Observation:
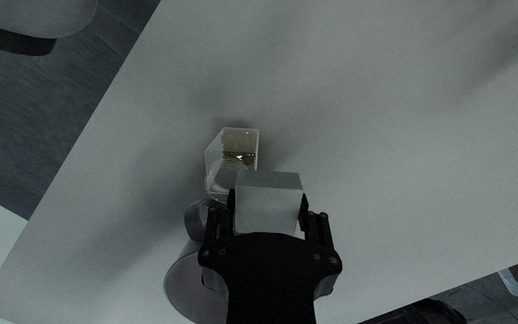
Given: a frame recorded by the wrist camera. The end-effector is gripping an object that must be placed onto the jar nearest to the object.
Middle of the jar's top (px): (226, 186)
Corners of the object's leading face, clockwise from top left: (238, 168), (299, 172), (291, 216), (238, 213)
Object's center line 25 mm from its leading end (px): (267, 212)
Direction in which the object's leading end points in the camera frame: [0.03, -0.49, 0.87]
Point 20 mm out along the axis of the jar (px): (222, 197)
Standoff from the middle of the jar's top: 4 mm
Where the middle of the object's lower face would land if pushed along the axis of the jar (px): (266, 192)

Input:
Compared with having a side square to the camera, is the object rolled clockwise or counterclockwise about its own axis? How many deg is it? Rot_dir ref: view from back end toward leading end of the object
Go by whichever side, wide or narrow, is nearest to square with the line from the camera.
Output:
Clockwise, 4.4°

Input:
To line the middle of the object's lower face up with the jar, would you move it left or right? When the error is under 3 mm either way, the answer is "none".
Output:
Left

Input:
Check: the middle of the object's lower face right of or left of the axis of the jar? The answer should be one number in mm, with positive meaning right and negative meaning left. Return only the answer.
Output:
+42

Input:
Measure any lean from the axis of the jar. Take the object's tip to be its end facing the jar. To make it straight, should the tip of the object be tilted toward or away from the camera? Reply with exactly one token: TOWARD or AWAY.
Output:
AWAY

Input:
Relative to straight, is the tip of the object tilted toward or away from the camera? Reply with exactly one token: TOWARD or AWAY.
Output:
TOWARD
